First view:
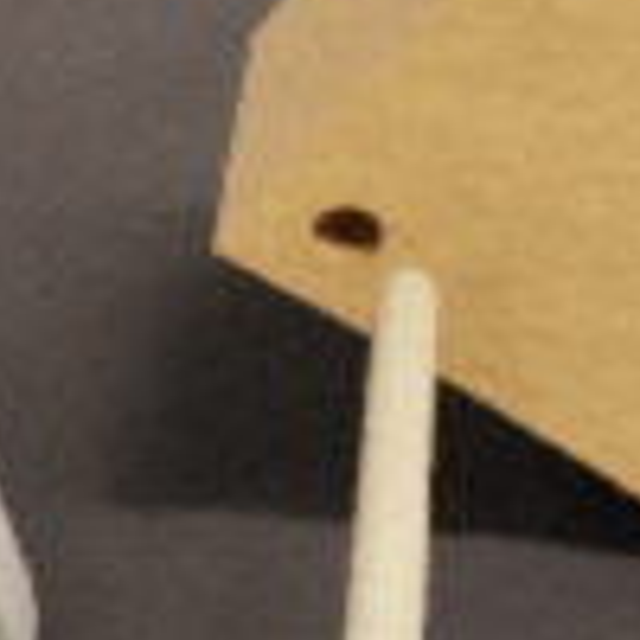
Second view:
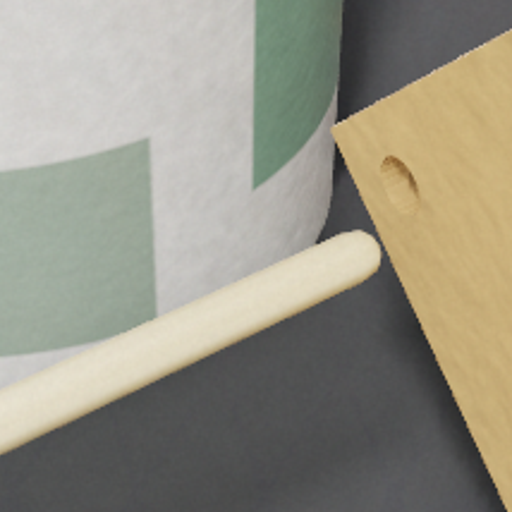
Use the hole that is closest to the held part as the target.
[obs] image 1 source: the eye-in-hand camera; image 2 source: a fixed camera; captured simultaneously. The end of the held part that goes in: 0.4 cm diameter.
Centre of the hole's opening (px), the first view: (347, 235)
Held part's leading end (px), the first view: (407, 280)
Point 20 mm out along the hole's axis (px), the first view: (330, 418)
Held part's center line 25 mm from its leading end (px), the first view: (389, 544)
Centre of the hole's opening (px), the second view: (400, 186)
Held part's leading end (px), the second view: (373, 247)
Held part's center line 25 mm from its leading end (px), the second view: (75, 387)
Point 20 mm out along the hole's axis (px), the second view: (171, 289)
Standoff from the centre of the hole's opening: 5 mm
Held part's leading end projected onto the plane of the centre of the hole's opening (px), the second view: (433, 220)
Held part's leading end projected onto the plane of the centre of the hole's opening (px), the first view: (409, 235)

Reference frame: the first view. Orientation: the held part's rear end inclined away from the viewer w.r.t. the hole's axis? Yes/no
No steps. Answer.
Yes

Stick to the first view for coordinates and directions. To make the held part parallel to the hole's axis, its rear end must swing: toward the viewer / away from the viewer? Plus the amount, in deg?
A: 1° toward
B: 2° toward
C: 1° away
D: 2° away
B

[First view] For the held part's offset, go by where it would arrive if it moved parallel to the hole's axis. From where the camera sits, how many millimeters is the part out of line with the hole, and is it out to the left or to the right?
4 mm, to the right

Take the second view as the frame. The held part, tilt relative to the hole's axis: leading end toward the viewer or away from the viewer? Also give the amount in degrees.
Toward, 2°

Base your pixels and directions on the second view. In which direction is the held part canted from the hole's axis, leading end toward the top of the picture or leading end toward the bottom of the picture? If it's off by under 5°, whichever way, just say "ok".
ok
